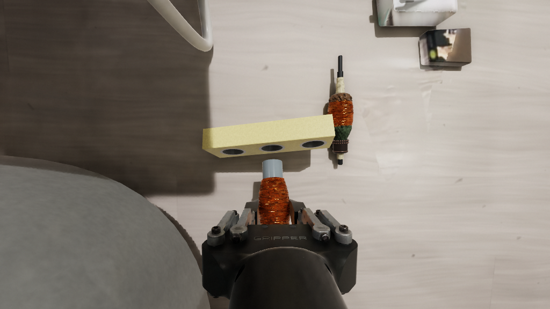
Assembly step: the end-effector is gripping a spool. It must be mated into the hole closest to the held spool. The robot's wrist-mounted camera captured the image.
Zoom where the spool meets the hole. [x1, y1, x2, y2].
[190, 120, 330, 260]
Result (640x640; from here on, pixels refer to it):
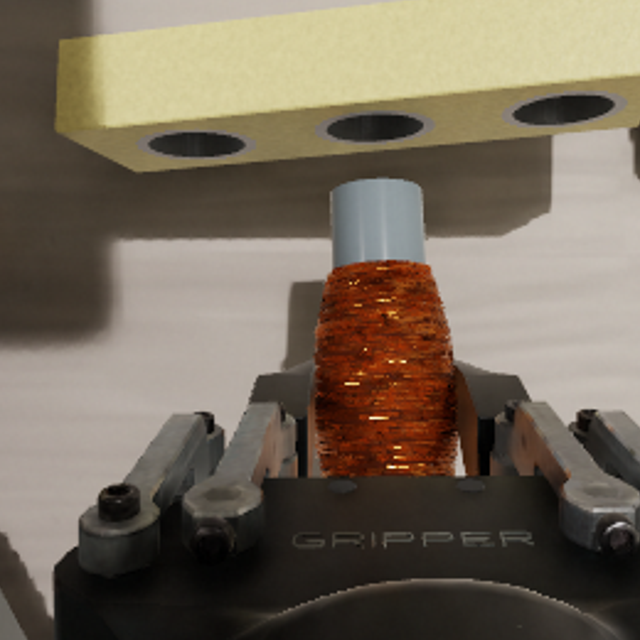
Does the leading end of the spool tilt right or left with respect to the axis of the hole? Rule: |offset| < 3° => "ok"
ok
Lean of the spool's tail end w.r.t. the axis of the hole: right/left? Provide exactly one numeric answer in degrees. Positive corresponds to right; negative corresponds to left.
0
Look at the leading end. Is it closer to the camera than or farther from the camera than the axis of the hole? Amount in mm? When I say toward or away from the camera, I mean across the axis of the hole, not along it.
Hard to tell from this view: probably between 4 mm closer and 6 mm farther. I'd look again from closer, or from another side.
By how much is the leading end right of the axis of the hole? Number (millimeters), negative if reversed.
-1
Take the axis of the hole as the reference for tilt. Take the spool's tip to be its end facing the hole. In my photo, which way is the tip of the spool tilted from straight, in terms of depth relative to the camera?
Away from the camera
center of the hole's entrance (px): (374, 128)
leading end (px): (376, 192)
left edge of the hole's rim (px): (326, 131)
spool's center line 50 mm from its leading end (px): (384, 380)
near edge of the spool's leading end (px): (375, 178)
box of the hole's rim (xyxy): [326, 114, 423, 141]
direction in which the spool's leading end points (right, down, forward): [-0.05, -0.94, 0.33]
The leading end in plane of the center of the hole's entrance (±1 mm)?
no
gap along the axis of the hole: 18 mm
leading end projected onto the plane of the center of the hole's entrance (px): (372, 128)
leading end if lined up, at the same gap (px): (378, 192)
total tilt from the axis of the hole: 5°
